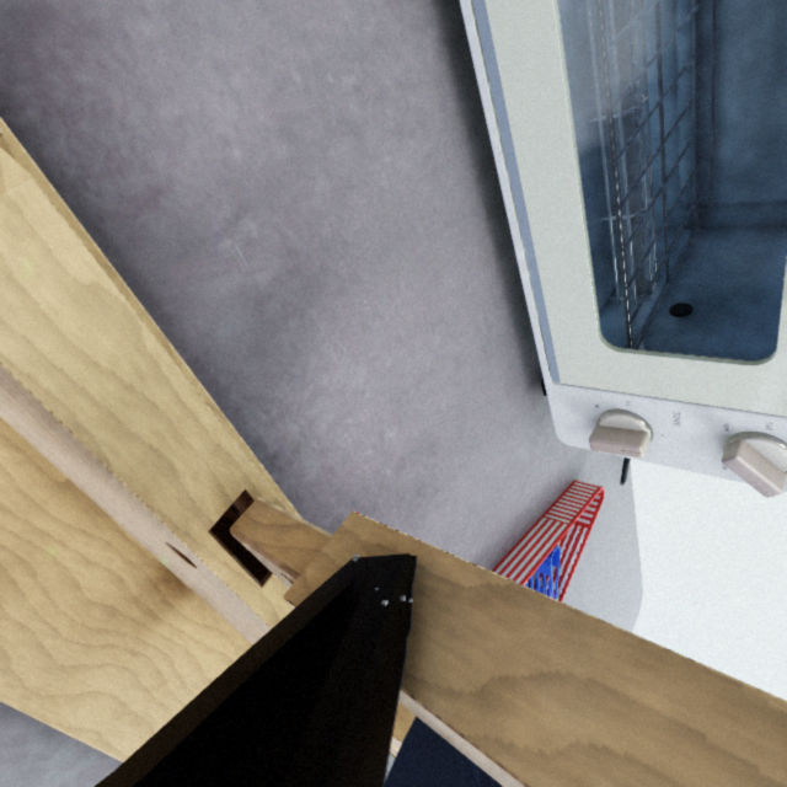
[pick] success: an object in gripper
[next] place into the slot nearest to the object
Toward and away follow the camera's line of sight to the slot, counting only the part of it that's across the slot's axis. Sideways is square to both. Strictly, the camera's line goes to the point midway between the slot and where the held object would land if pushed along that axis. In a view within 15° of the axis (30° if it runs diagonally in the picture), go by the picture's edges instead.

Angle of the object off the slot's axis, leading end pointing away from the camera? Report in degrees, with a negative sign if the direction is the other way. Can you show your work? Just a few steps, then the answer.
Leading end at [271, 540]
50 mm back along its center line: [416, 632]
If it were straight, that would be at [455, 631]
The difference has a component of 29.0 px closer to the camera
At about 2.75 px/mm, that's 29.0 / 2.75 = 10.5 mm
Its tail end leans asin(10.5 / 50) = 12° that way, so its leading end points farther from the camera
So: 12
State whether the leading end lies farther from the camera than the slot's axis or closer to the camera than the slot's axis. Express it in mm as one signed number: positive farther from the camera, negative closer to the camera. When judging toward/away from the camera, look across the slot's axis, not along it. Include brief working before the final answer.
Leading end at [271, 540], slot at [253, 540]
Gap along the axis ≈ 5.2 mm
Pushed straight in, it lands at [257, 533]
Its miss has a component of 0.5 px farther from the camera
Scale that way ≈ 3.09 px/mm
Offset = 0.5 / 3.09 = 0.2 mm
So: 0.2
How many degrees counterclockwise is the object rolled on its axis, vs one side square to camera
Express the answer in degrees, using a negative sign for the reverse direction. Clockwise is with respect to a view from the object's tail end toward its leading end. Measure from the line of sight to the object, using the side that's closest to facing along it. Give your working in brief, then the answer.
Across its leading end, its midline runs from [256, 558] to [286, 523]
Square to the camera, that would run from [259, 560] to [284, 521]
So it's rolled about 10° clockwise
So: -10
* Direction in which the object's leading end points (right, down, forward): [-0.63, -0.09, 0.77]
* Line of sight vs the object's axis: 33 deg
